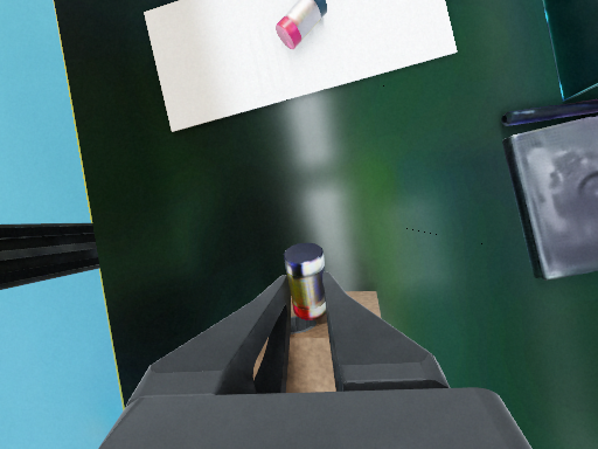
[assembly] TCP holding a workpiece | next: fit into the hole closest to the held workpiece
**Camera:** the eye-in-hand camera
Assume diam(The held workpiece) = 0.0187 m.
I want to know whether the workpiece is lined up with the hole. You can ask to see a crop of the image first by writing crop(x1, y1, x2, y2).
crop(210, 200, 360, 350)
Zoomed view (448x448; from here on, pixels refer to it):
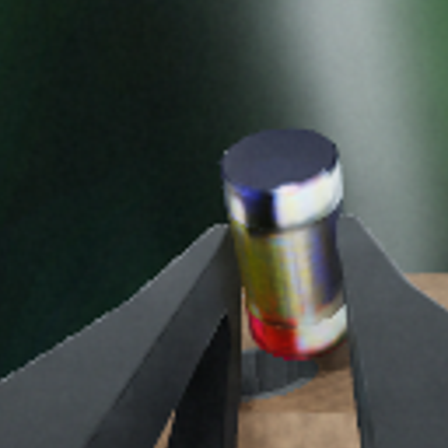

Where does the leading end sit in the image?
[302, 321]

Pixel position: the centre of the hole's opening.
[249, 372]

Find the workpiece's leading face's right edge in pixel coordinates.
[356, 313]

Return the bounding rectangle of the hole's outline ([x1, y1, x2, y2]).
[194, 351, 306, 396]

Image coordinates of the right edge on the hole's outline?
[306, 367]

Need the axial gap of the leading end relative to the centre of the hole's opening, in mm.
7.9

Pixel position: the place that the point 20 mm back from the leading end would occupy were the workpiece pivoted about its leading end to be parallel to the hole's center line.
[292, 207]

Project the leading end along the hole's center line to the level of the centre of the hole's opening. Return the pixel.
[306, 366]

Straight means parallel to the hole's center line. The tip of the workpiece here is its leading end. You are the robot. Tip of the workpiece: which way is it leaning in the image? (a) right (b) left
a

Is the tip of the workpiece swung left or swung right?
It's swung right.

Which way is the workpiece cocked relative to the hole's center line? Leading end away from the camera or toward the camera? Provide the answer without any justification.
away

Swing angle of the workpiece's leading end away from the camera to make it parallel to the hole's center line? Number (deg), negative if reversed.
-24.6

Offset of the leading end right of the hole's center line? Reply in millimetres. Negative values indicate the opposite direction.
9.9
